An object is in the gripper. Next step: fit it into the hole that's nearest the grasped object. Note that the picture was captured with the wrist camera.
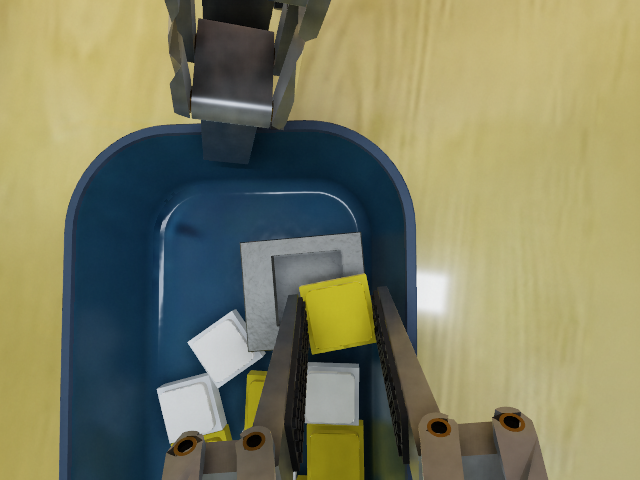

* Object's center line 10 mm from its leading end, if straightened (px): (338, 314)
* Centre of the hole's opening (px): (308, 288)
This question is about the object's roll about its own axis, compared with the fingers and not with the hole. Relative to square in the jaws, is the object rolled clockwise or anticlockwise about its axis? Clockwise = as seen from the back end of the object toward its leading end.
Anticlockwise
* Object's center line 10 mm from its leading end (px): (338, 314)
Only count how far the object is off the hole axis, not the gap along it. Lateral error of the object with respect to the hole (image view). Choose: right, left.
Right
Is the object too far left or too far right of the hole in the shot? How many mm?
Right, 16 mm
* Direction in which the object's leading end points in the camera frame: [0.05, 0.04, 1.00]
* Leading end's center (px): (338, 311)
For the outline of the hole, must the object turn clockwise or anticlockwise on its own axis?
Clockwise
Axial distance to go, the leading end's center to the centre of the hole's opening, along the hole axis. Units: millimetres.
Unclear from nearly end-on: about 7 to 29 mm. A look from the side would help.
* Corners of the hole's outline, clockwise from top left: (270, 255), (341, 249), (347, 321), (276, 326)
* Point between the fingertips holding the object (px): (339, 313)
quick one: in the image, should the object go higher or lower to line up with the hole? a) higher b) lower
a
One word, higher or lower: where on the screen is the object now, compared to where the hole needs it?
lower
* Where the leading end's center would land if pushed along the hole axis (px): (339, 308)
